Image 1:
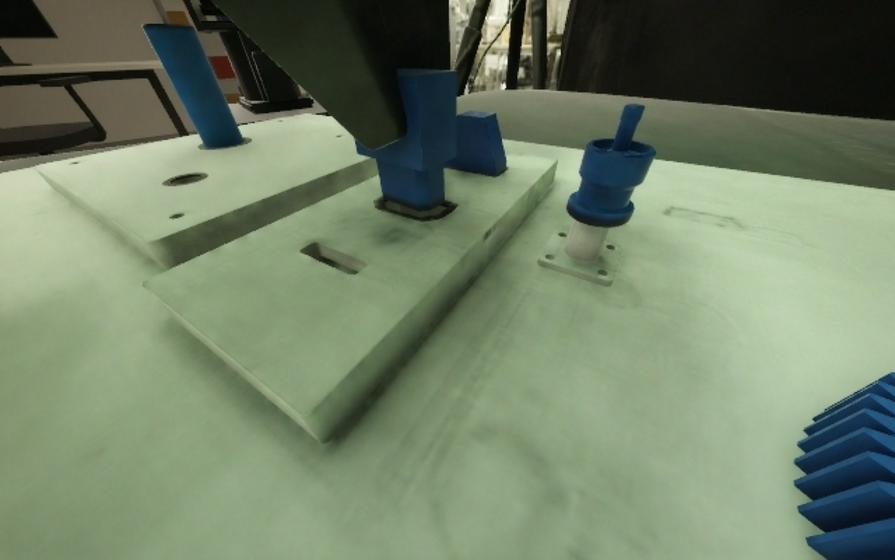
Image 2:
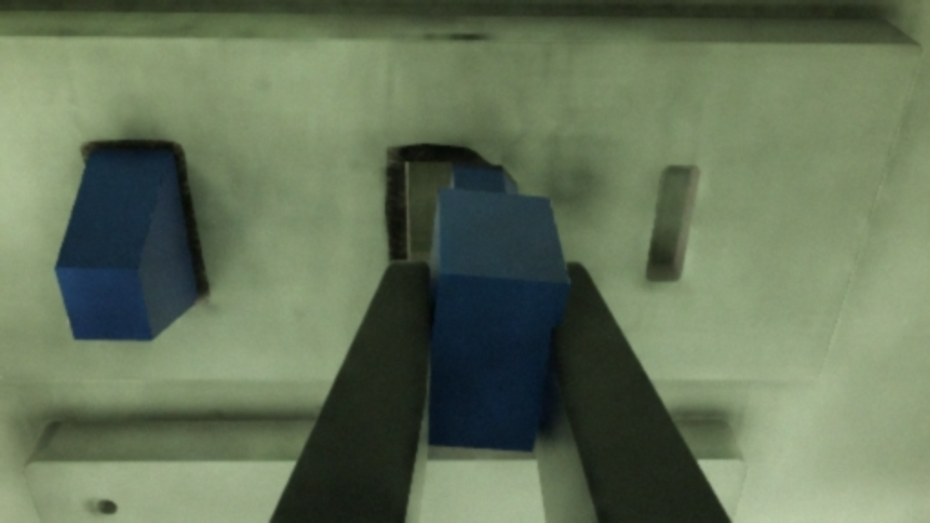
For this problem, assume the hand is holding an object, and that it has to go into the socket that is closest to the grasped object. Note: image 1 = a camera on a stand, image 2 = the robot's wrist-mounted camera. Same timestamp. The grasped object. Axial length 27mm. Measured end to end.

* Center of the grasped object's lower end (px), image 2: (477, 225)
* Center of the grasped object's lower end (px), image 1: (410, 199)
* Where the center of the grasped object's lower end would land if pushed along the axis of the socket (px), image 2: (476, 209)
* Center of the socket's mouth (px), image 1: (412, 205)
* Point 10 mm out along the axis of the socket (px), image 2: (445, 272)

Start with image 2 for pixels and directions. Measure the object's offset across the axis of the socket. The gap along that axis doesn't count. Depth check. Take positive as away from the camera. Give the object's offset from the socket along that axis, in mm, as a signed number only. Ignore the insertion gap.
-2

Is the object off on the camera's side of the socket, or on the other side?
the camera's side
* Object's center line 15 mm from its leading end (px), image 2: (483, 297)
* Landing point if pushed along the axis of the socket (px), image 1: (412, 212)
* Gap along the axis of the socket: 0.4 cm
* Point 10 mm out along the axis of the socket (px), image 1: (409, 168)
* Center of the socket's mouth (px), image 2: (445, 227)
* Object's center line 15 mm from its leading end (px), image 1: (403, 136)
